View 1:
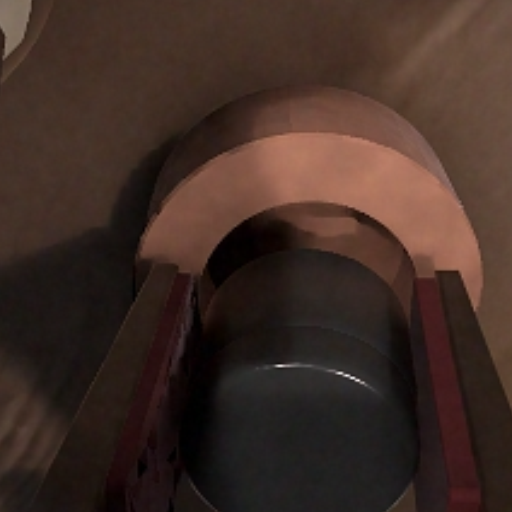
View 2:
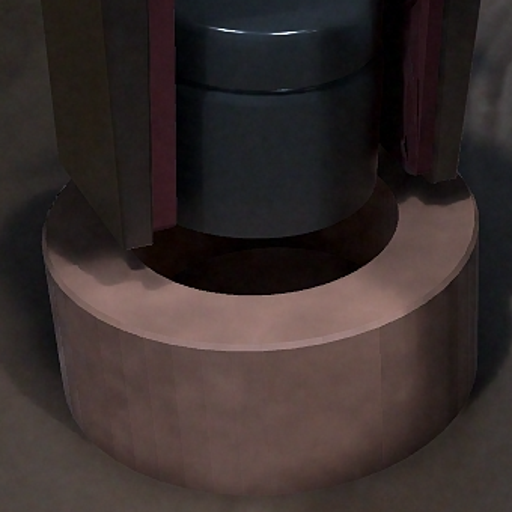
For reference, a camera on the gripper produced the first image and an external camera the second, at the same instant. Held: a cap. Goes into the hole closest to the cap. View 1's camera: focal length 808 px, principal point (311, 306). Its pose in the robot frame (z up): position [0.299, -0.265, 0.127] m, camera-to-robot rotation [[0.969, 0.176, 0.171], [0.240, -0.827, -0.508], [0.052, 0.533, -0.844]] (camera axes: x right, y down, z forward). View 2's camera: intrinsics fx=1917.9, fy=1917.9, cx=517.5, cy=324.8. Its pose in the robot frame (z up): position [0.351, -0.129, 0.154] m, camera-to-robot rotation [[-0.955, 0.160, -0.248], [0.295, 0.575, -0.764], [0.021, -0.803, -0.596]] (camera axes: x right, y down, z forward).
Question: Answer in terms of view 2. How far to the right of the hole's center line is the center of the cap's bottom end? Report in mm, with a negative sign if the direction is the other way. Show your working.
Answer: Leading end at (251, 169), hole at (262, 216)
Gap along the axis ≈ 4.2 mm
Pushed straight in, it lands at (253, 198)
Its miss has a component of 8.0 px left
Scale that way ≈ 8.08 px/mm
Offset = 8.0 / 8.08 = 1.0 mm
Final answer: -1.0

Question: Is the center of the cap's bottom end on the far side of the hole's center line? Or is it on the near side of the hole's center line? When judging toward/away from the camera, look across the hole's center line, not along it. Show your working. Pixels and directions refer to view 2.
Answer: View 2: leading end at (251, 169), hole at (262, 216)
View 1: leading end at (305, 340), hole at (309, 302)
Let g be the gap along the axis, d the offset away from view 2's camera, and s the offset to the right in view 2
s ≈ -1.0 mm
In view 2 it looks 5.8 mm out along the axis: 0.84 g + 0.55 d = 5.8
In view 1 it looks -1.0 mm across the axis (right is positive): -0.45 d - 0.89 s = -1.0
Solving: g = 4.2 mm, d = 4.2 mm
Final answer: Far side
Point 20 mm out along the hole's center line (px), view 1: (316, 381)
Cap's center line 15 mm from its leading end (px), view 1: (302, 401)
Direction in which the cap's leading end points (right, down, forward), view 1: [0.03, -0.52, 0.86]
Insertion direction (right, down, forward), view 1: [-0.05, -0.53, 0.84]
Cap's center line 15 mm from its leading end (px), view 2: (253, 62)
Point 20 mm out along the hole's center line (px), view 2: (252, 74)
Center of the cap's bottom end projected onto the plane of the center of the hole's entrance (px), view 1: (304, 325)
